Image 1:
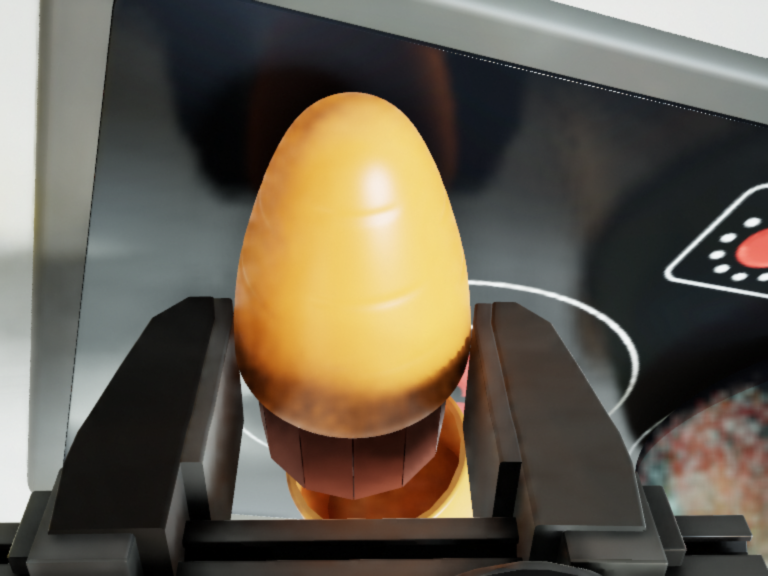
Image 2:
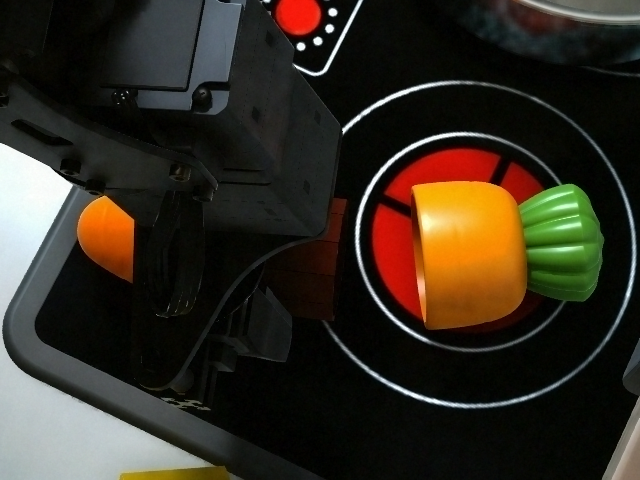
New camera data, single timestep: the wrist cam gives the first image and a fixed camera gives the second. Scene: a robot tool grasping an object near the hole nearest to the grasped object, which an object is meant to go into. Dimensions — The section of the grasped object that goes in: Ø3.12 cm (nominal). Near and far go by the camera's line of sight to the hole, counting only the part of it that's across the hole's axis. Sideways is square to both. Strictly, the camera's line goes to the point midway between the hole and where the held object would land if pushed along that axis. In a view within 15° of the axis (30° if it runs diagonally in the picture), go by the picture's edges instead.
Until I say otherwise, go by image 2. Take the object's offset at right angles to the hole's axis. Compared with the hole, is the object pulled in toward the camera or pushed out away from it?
Pulled in
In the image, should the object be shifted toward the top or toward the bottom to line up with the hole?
Toward the bottom
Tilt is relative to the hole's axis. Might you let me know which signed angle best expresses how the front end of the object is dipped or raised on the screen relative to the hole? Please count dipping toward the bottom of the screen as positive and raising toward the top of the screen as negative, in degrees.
+13°
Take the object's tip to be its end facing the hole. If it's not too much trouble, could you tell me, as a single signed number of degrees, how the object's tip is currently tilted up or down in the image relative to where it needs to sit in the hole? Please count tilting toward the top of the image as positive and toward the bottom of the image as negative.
-13°
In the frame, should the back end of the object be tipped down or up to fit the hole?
down
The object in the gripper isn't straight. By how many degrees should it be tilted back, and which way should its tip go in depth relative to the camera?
4°, tip away from the camera
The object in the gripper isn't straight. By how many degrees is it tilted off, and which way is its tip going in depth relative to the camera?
4°, tip toward the camera
